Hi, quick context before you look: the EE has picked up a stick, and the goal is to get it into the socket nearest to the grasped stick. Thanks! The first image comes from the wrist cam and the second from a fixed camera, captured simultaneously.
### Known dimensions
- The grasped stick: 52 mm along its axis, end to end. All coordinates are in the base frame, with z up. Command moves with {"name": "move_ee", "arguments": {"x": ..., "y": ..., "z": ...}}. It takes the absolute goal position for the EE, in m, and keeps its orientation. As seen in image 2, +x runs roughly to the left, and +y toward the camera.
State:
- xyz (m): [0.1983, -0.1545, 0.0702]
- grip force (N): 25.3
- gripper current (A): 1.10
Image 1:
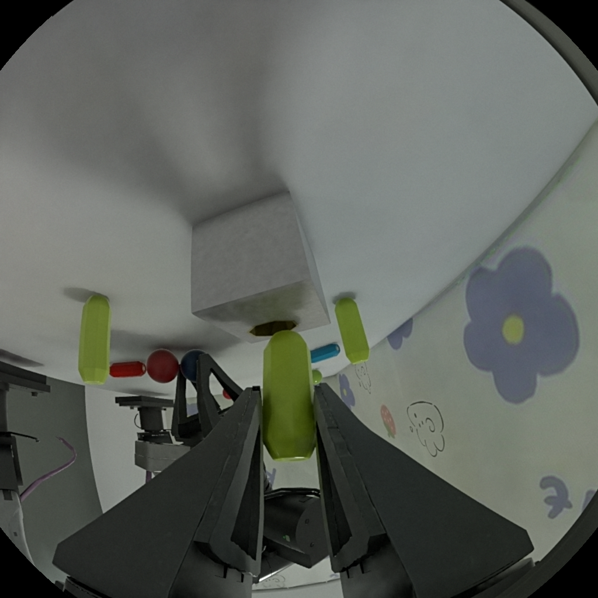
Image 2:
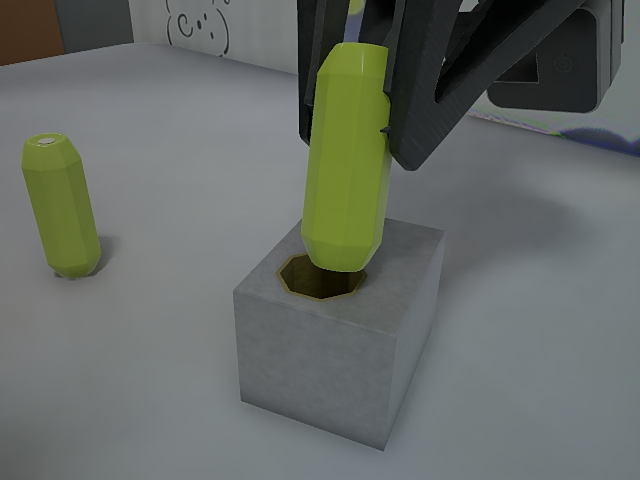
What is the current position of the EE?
[0.1983, -0.1545, 0.0702]
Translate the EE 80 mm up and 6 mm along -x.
{"name": "move_ee", "arguments": {"x": 0.1923, "y": -0.1545, "z": 0.1502}}
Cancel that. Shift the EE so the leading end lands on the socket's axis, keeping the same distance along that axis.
{"name": "move_ee", "arguments": {"x": 0.2024, "y": -0.1577, "z": 0.0702}}
